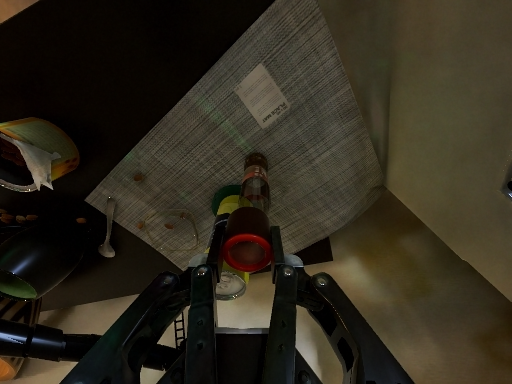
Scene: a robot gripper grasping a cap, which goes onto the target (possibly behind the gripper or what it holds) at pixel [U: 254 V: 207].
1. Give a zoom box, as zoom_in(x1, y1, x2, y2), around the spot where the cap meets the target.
zoom_in(220, 170, 320, 270)
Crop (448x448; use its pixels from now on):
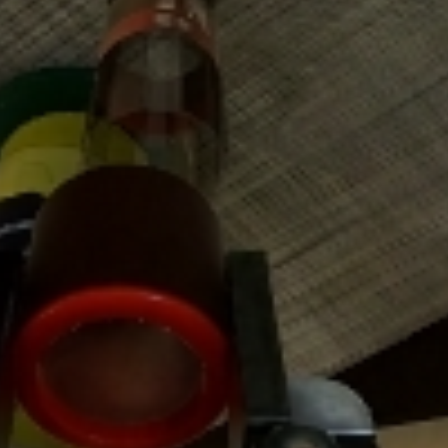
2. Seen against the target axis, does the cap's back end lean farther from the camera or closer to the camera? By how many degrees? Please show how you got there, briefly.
If it were straight, the cap would be seen about 42° from end-on
It's seen about 38° from end-on
Its back end leans 42 - 38 = 4° closer to the camera, so its leading end points farther from the camera
Final answer: closer, 4 degrees
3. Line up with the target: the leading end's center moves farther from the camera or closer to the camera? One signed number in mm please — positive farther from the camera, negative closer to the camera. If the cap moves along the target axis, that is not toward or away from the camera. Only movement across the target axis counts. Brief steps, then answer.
Leading end at (127,243), target at (152,167)
Gap along the axis ≈ 21.7 mm
Pushed straight on, it lands at (133,178)
Its miss has a component of 12.9 px farther from the camera
Scale that way ≈ 3.62 px/mm
Offset = 12.9 / 3.62 = 3.6 mm
Final answer: -3.6
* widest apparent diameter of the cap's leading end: 190 px
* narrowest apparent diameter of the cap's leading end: 153 px
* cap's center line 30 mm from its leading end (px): (119,352)
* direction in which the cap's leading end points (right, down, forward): [0.01, -0.48, 0.88]
